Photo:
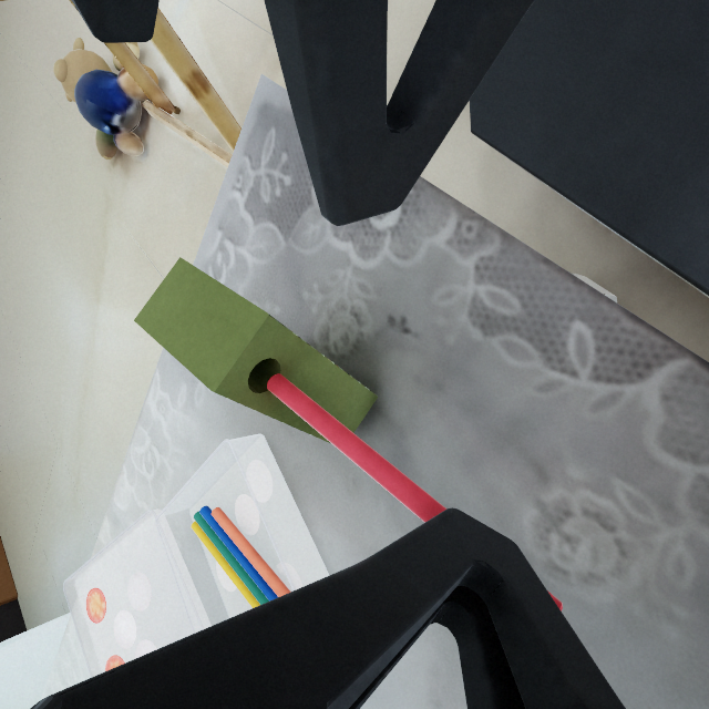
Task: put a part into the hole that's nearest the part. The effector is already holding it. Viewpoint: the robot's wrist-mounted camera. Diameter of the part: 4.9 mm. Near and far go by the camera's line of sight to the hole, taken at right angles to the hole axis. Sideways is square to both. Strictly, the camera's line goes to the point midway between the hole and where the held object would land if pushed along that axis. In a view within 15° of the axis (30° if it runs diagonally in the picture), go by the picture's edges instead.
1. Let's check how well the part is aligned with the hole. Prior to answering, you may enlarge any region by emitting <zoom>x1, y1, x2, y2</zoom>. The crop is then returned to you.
<zoom>230, 340, 360, 470</zoom>
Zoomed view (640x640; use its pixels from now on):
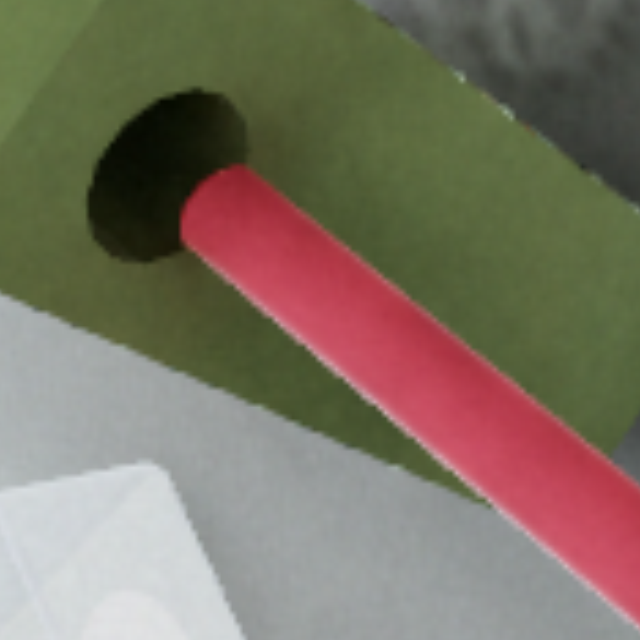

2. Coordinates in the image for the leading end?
(212, 201)

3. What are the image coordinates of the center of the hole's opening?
(169, 177)

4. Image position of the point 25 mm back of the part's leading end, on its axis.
(579, 506)

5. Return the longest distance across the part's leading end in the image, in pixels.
98 px

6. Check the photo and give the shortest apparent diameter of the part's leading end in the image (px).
50 px

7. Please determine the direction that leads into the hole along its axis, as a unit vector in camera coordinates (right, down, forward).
[-0.70, -0.43, 0.57]

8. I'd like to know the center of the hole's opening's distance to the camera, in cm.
11.2 cm

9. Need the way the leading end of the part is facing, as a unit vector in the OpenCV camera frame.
[-0.74, -0.52, 0.43]

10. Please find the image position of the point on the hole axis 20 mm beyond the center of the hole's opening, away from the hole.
(440, 386)

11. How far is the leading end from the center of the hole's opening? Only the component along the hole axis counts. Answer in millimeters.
0.6 mm

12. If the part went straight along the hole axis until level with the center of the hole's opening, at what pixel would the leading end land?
(204, 195)

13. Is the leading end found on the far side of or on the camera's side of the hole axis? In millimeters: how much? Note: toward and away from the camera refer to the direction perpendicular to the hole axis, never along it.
far side, 2.9 mm

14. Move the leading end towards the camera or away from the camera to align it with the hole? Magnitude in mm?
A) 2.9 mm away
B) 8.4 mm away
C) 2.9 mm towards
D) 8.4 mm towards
C

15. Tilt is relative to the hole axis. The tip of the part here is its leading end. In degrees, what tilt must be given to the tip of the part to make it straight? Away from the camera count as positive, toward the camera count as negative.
+9°

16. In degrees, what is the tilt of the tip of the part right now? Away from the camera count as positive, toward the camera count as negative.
-9°

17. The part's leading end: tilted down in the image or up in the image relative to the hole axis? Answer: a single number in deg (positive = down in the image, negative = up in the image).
-2

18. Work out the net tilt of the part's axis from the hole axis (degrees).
10 deg
